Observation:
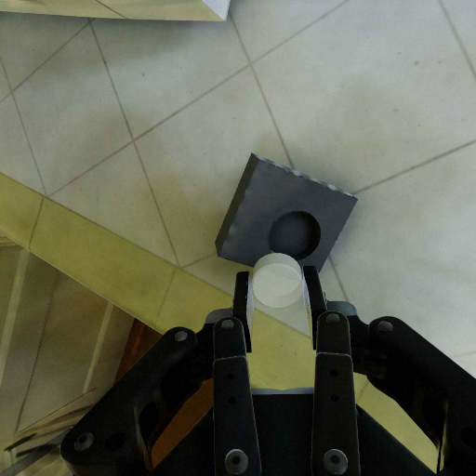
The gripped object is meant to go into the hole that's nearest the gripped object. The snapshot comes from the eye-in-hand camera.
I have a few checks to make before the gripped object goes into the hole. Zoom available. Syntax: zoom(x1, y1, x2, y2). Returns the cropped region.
zoom(210, 170, 390, 350)
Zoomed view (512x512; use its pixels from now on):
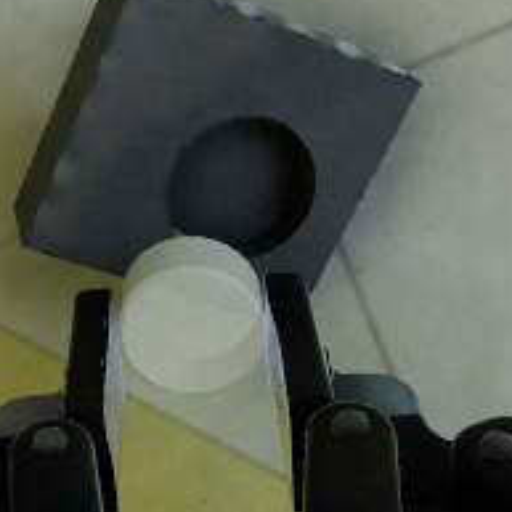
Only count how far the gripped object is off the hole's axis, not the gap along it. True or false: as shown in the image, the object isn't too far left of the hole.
False
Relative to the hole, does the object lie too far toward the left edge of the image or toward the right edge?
It lies too far toward the left edge.
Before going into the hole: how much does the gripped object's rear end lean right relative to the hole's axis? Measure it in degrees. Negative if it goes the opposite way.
-13
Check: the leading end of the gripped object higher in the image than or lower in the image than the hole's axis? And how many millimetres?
Lower, 20 mm
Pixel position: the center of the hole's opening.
[240, 190]
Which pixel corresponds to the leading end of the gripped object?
[190, 299]
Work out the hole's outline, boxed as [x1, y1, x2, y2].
[164, 116, 315, 261]
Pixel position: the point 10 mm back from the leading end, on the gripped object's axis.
[191, 326]
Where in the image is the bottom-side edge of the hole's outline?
[236, 261]
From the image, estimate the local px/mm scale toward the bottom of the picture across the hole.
4.8
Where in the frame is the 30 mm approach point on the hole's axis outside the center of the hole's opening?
[293, 258]
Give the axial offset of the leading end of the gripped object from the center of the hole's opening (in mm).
6 mm
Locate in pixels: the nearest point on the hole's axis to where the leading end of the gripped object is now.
[250, 202]
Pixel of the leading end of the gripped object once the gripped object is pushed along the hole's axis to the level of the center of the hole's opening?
[183, 285]
